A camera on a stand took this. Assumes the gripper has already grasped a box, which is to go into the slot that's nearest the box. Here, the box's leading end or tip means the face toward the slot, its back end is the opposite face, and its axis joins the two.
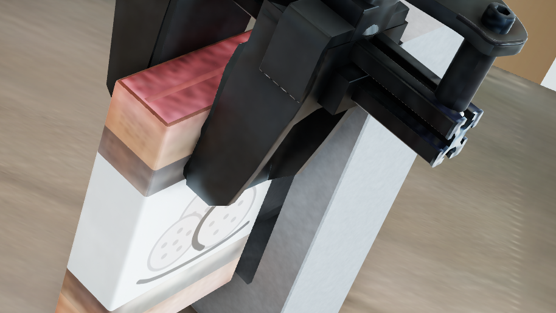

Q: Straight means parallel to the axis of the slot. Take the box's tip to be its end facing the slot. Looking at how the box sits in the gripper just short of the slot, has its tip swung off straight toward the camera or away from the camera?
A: Its tip has swung 4° away from the camera.
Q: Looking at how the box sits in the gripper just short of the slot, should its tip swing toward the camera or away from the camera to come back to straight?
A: Its tip should swing 4° toward the camera.
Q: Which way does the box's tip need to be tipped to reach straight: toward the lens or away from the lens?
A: Toward the lens, by 4°.
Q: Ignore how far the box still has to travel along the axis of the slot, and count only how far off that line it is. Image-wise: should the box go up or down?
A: Down
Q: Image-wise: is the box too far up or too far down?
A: Too far up
